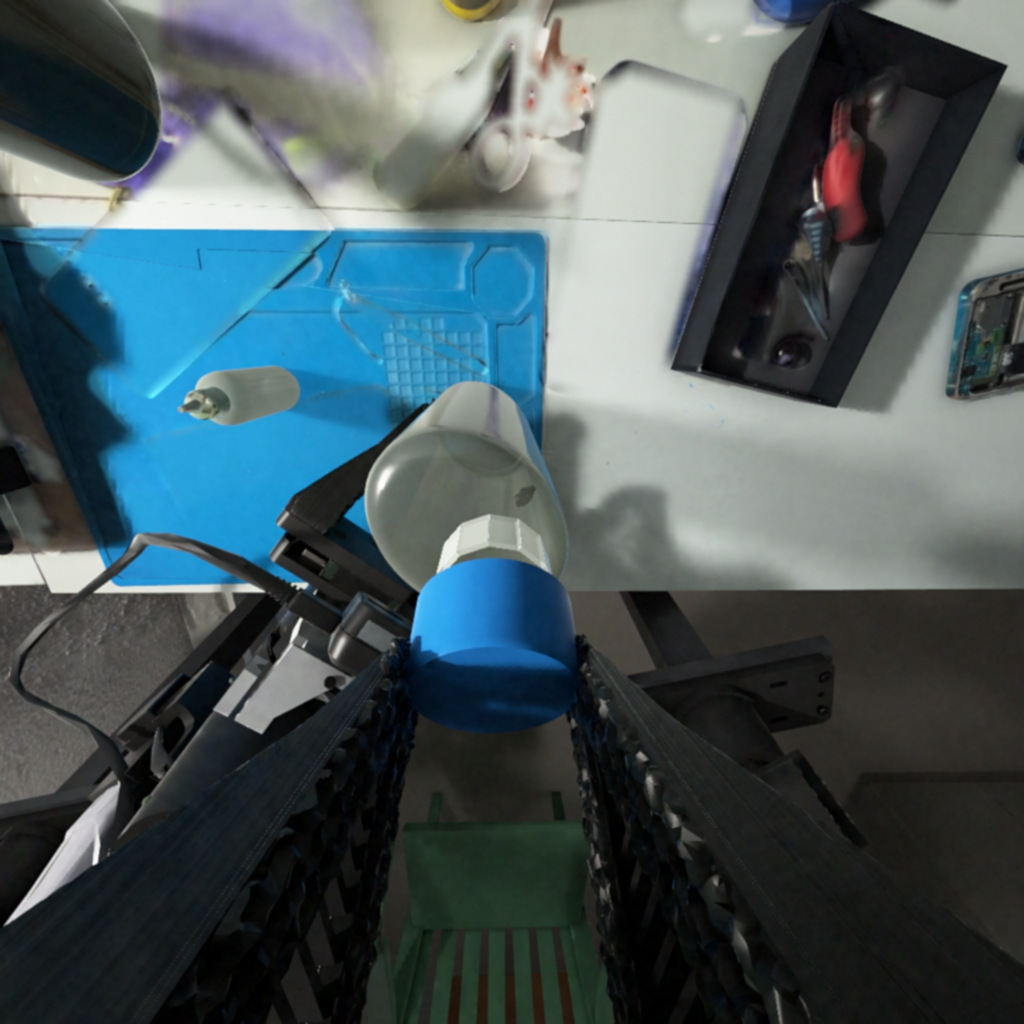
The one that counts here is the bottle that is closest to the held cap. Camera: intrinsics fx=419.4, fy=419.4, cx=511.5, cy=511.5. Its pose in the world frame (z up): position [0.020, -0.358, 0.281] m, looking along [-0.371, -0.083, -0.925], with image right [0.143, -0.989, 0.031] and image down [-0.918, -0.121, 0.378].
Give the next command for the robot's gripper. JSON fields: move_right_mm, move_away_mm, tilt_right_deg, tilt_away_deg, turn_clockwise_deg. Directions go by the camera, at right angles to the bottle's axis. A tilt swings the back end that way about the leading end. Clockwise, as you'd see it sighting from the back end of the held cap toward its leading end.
{"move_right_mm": -0.1, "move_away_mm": 0.0, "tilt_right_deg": 0, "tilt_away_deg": -17, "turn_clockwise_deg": 0}
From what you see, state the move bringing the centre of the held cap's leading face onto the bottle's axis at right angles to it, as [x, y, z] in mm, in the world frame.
[0.0, 0.1, 0.0]
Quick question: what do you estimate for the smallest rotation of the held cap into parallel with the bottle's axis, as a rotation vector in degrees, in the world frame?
[-2, 17, 0]
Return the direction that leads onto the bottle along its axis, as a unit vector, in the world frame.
[0.00, 0.00, -1.00]
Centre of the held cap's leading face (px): [494, 611]
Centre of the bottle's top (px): [494, 596]
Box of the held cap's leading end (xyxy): [417, 558, 570, 654]
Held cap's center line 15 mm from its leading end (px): [494, 667]
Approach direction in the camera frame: [-0.03, -0.38, 0.93]
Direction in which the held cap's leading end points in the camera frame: [-0.03, -0.64, 0.77]
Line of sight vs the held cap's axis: 53 degrees
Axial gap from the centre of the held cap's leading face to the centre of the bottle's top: 6.6 mm
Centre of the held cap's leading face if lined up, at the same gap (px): [493, 611]
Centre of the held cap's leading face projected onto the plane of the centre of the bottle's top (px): [494, 596]
